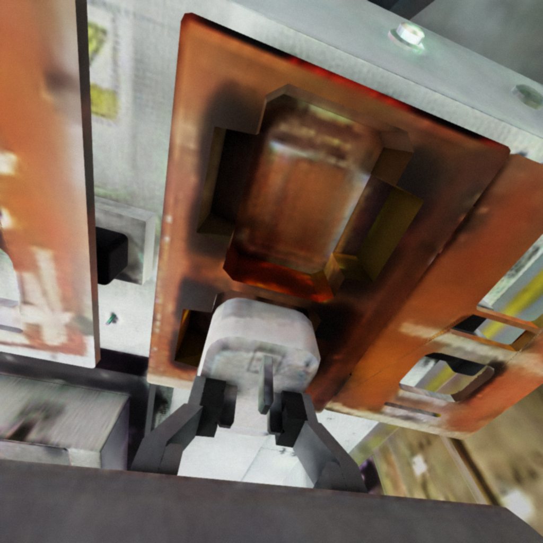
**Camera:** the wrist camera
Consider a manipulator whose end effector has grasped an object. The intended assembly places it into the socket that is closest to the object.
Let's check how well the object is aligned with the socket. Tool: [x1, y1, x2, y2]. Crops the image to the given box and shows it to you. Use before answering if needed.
[80, 180, 380, 480]
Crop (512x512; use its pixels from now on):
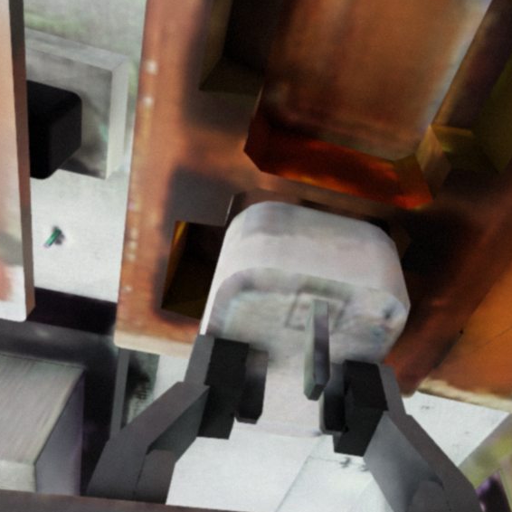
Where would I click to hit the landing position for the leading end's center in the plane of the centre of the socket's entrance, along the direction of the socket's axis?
[293, 287]
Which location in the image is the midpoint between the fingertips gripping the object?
[291, 363]
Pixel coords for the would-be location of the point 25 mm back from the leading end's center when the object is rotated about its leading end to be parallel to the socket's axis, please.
[288, 354]
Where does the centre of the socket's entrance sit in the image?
[294, 294]
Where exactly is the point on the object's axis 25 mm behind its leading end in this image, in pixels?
[289, 354]
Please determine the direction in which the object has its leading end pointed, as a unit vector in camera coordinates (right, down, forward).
[-0.02, -0.50, 0.86]
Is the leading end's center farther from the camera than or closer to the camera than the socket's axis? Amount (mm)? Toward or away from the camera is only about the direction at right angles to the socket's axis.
3.4 mm closer
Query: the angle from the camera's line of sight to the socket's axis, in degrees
49
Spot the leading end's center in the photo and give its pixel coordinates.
[293, 290]
